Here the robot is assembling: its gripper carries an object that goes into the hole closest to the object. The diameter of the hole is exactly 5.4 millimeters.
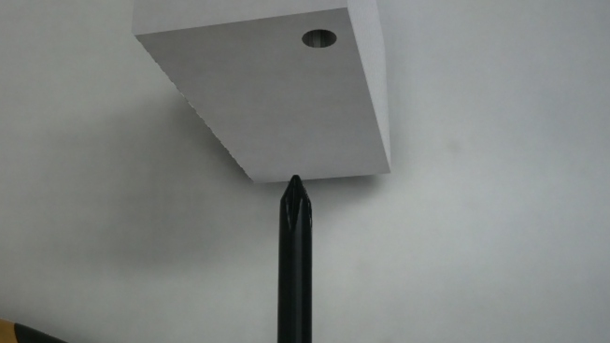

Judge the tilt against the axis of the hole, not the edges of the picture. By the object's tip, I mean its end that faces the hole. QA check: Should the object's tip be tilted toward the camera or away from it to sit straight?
The tip should be tilted 3° away from the camera.

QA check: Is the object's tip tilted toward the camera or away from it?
The tip is tilted 3° toward the camera.

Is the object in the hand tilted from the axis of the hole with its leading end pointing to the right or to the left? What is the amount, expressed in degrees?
Right, 1°

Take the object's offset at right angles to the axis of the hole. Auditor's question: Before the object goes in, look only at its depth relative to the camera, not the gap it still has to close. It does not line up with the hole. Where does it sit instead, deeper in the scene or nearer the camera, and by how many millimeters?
Nearer the camera, 2 mm

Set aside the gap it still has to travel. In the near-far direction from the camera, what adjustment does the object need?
Move it farther from the camera.
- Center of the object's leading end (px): [296, 175]
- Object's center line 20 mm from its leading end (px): [294, 321]
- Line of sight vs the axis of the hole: 58°
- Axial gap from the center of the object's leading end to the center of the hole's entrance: 23 mm
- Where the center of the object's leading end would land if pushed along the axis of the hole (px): [295, 31]
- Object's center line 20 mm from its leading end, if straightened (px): [296, 320]
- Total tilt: 4°
